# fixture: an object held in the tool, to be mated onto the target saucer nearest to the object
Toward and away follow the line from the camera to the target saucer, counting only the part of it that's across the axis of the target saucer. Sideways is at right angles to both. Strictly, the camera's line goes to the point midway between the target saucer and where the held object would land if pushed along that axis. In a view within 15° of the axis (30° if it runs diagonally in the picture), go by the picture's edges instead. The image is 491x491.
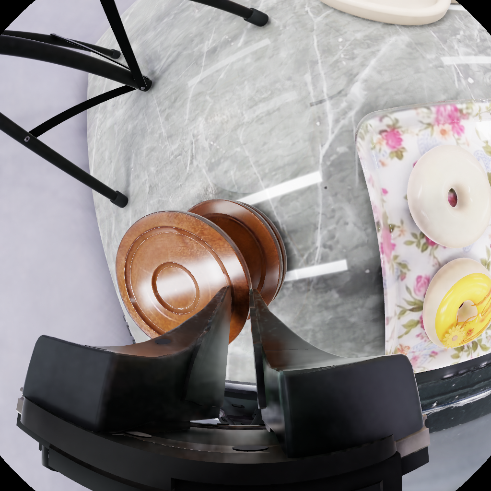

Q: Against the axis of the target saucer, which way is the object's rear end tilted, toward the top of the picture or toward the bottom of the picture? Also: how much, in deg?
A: 6° down
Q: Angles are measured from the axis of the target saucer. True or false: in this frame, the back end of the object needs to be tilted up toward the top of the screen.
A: True
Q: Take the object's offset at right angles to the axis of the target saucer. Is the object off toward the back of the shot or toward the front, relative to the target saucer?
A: Toward the back
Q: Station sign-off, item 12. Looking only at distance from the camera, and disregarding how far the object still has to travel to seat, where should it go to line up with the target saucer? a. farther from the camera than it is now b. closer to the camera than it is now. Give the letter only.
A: b
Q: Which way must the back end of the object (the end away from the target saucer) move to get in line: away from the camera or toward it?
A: Away from the camera
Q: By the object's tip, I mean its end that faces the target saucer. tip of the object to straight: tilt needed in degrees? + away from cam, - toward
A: -11°
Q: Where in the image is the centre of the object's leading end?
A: (179, 285)
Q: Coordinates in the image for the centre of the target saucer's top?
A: (217, 264)
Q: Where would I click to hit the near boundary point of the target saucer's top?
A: (272, 237)
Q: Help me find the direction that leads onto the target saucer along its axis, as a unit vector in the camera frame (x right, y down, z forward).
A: [0.42, -0.17, 0.89]
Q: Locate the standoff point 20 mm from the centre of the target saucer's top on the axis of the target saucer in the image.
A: (203, 270)
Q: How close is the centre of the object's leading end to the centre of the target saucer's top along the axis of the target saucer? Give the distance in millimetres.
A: 41.2 mm
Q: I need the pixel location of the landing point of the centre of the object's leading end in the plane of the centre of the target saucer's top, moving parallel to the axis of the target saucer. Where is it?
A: (209, 270)
